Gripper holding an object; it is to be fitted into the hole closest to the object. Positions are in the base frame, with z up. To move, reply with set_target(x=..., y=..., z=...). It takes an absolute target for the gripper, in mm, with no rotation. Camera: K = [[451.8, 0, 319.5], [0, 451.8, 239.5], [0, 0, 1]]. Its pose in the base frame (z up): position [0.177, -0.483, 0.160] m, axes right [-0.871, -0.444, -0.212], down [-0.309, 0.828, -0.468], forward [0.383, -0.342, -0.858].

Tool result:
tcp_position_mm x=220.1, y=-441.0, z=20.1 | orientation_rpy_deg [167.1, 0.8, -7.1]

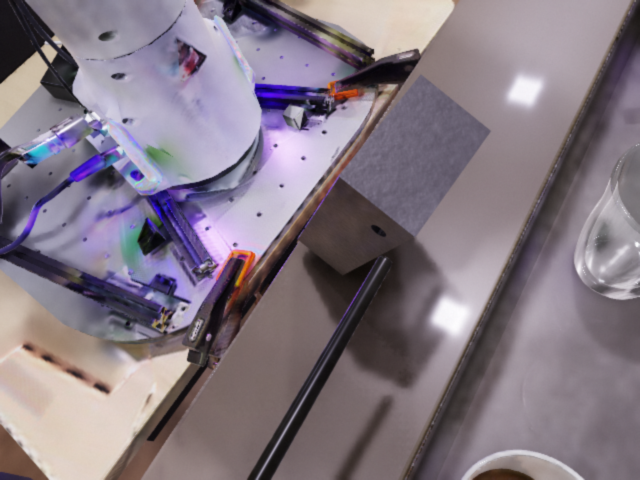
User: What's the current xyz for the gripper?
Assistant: x=220.1, y=-441.0, z=20.1

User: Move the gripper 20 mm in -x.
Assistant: set_target(x=200.1, y=-441.0, z=20.1)

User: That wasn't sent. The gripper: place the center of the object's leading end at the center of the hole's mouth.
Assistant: set_target(x=227.4, y=-450.6, z=16.0)
